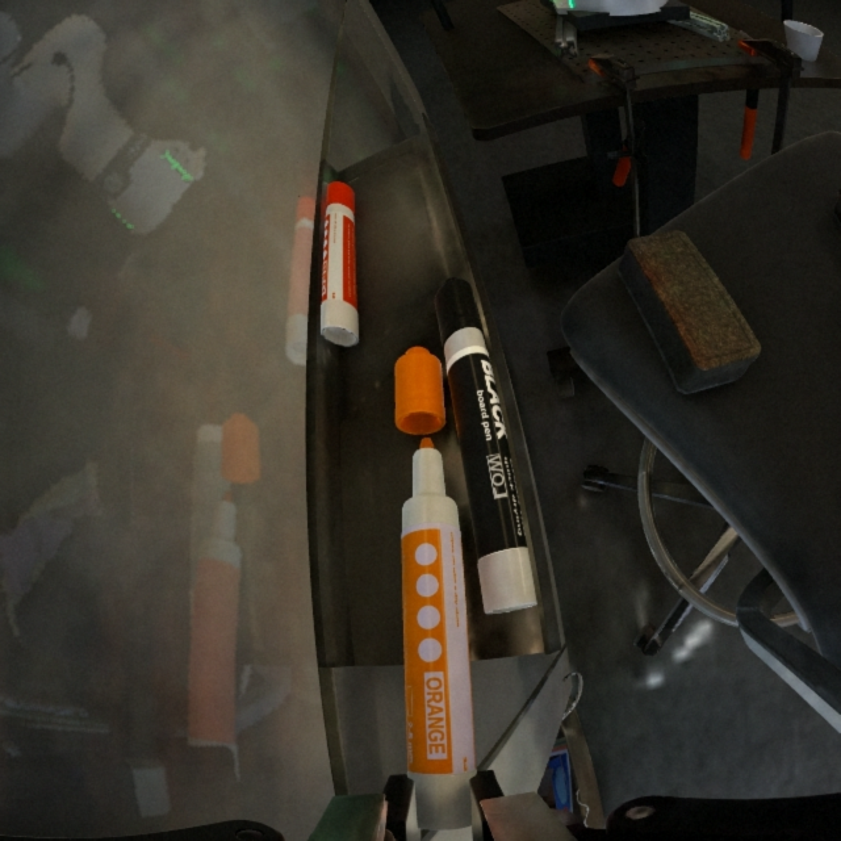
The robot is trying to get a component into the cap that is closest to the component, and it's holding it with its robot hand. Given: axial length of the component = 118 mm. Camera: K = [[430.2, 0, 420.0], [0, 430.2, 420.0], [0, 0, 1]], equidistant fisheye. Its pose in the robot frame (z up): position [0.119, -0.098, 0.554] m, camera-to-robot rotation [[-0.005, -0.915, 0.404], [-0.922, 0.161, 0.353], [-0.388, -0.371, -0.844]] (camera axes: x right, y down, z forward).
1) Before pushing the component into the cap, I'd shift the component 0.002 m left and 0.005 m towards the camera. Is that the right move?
Not yet. That move goes the wrong way. Tilt the component's rear end 10° away from the camera, pivoting on its leading end. Move the component 0.002 m left and 0.005 m away from the camera. Then slide it straight in.

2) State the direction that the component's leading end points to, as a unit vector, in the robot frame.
[0.97, 0.11, -0.23]

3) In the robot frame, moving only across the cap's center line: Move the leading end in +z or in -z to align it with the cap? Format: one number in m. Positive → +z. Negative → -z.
-0.004

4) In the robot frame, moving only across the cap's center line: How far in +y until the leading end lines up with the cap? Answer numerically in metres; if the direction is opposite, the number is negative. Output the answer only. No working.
0.004

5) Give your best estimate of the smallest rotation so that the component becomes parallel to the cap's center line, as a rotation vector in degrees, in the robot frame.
[0, -10, -4]

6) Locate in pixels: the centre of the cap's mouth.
[420, 423]

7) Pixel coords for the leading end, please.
[426, 438]

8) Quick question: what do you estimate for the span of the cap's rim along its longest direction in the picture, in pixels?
39 px

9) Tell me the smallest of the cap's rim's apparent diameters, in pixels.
18 px

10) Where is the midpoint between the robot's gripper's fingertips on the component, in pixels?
[444, 803]

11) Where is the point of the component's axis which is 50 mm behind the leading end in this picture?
[431, 584]

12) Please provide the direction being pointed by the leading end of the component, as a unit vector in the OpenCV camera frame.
[-0.02, -0.78, 0.62]

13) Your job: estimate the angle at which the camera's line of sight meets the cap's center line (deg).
62°

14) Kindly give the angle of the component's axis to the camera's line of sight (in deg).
54°

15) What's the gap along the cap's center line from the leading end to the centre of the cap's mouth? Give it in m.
0.008 m

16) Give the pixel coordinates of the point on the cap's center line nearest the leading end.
[420, 445]

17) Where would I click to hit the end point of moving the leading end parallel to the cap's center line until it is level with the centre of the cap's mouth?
[425, 416]

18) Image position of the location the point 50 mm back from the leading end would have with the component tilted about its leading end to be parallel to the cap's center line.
[431, 590]

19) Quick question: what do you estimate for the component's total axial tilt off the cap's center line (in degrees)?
10°
